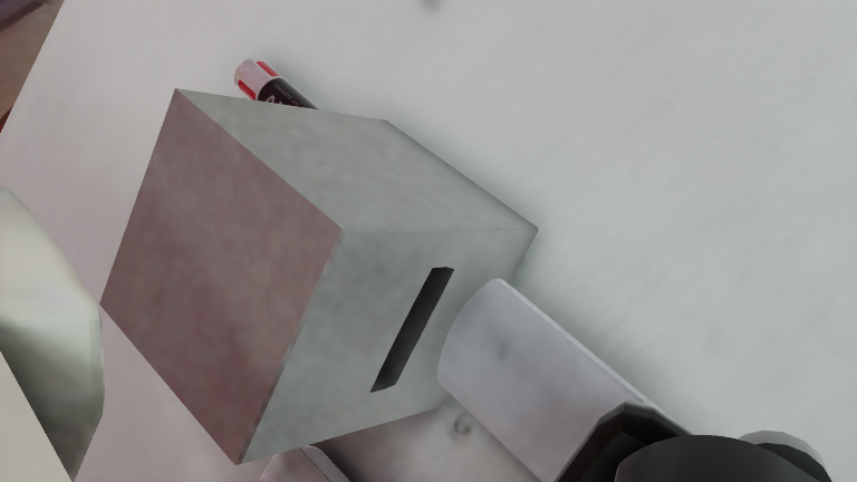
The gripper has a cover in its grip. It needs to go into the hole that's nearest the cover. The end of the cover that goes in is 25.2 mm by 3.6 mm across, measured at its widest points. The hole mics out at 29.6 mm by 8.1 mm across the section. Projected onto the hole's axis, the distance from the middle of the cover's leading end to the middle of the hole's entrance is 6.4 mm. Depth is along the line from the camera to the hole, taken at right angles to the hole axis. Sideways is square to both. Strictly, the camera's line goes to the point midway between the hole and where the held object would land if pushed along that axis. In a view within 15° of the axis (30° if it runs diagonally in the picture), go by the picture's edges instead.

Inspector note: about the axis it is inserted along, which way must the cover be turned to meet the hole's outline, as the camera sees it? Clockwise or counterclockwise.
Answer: clockwise

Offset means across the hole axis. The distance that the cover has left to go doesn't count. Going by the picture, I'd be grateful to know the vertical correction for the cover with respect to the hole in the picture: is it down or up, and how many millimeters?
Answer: Down, 7.1 mm

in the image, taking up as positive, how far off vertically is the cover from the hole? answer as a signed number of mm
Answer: +7.1 mm

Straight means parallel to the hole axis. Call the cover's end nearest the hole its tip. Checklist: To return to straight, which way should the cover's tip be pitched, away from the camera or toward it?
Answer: The tip should be pitched 3.2° away from the camera.

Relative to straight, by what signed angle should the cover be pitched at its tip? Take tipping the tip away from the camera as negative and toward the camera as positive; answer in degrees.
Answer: -3.2°

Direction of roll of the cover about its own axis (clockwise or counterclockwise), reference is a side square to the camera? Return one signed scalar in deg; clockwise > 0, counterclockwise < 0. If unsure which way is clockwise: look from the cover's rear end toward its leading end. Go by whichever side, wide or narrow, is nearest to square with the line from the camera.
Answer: -29.1

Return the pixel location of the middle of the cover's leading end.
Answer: x=457, y=320

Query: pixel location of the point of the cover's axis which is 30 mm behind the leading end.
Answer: x=576, y=425

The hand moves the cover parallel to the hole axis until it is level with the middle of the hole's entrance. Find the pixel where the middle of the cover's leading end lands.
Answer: x=434, y=301

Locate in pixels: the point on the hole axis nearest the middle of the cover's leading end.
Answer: x=433, y=349

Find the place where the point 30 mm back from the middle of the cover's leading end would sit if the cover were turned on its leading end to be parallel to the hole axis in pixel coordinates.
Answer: x=577, y=421
